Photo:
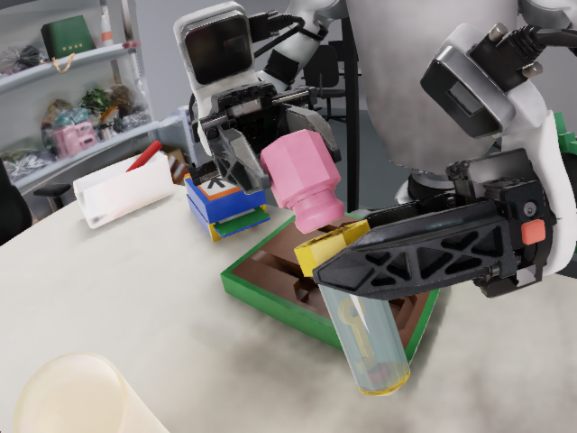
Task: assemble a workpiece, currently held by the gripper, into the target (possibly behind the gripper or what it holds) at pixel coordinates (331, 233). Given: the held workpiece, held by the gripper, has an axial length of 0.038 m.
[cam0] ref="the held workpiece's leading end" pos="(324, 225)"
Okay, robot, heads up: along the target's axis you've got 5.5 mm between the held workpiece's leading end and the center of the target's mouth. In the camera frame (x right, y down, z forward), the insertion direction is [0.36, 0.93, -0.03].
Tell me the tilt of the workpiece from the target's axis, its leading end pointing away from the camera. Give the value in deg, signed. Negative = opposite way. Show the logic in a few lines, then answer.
If it were straight, the workpiece would be seen about 88° from end-on
It's seen about 93° from end-on
Its tail end leans 93 - 88 = 5° farther from the camera, so its leading end points closer to the camera
So: -5

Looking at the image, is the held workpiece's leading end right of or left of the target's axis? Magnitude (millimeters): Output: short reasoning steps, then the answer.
Leading end at (324, 225), target at (331, 233)
Gap along the axis ≈ 5.5 mm
Pushed straight in, it lands at (329, 237)
Its miss has a component of 3.4 px left
Scale that way ≈ 2.26 px/mm
Offset = 3.4 / 2.26 = 1.5 mm
So: 1.5 mm left

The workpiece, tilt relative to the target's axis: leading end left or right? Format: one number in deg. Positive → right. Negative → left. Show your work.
Leading end at (324, 225)
30 mm back along its center line: (295, 161)
If it were straight, that would be at (297, 159)
The difference has a component of 3.1 px left
At about 2.34 px/mm, that's 3.1 / 2.34 = 1.3 mm
Its tail end leans asin(1.3 / 30) = 2° that way, so its leading end points right
So: +2
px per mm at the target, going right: 2.1
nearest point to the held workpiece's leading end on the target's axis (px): (327, 222)
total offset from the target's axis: 15.1 mm
